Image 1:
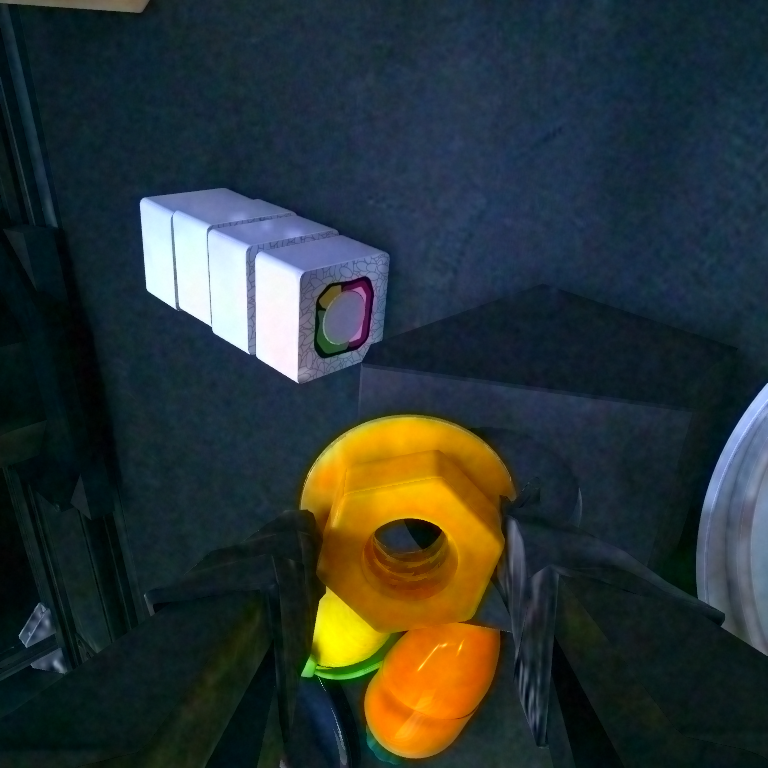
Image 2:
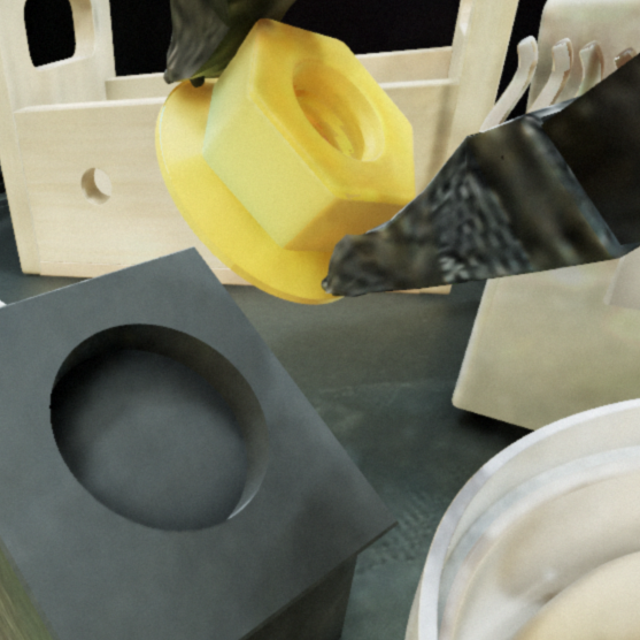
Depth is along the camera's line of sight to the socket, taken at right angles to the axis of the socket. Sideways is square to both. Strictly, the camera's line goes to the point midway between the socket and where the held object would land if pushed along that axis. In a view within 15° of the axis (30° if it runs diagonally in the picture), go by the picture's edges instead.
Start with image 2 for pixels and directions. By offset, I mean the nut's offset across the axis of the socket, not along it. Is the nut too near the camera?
No

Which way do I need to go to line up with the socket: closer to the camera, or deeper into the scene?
Closer to the camera.

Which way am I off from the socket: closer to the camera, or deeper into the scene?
Deeper into the scene.

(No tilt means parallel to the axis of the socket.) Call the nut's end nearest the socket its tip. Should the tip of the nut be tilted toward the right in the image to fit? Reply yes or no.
yes

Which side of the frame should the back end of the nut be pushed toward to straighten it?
Left
